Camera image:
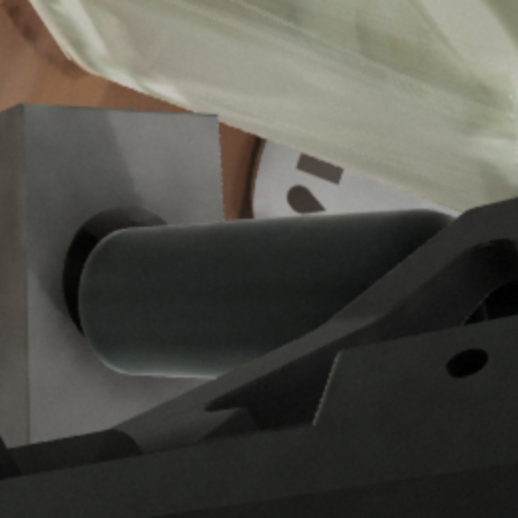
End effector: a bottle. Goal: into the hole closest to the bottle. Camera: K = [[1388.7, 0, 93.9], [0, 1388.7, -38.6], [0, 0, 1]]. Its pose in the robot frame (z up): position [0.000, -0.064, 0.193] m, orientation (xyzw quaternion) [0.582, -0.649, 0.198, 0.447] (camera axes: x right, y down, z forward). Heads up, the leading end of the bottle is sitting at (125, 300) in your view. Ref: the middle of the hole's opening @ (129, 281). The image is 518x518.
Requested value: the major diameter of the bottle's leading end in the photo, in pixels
144 px

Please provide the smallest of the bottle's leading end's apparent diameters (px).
103 px

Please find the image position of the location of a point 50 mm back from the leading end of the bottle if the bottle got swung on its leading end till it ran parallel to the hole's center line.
(298, 281)

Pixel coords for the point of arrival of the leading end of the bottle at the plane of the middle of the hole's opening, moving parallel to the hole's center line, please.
(118, 301)

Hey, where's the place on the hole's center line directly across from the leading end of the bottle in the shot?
(136, 280)

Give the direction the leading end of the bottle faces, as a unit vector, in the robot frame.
[-0.48, -0.15, -0.86]

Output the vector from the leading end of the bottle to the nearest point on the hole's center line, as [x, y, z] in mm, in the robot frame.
[2.2, -3.2, -0.2]

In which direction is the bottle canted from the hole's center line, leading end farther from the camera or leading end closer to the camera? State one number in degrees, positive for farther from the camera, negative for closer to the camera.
-13.8

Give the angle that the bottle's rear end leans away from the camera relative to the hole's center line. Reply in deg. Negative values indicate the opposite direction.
13.8

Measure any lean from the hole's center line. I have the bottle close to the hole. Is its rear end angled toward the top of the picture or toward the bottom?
Bottom

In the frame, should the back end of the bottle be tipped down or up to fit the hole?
up

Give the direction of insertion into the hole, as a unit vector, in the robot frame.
[-0.58, -0.34, -0.74]

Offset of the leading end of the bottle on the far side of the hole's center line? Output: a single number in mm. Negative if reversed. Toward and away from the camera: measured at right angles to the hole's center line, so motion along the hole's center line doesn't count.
-2.5

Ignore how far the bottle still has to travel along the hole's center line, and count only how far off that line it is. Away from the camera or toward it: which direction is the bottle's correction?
Away from the camera.

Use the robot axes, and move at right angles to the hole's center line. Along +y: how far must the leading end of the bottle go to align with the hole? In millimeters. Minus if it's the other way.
-3.2
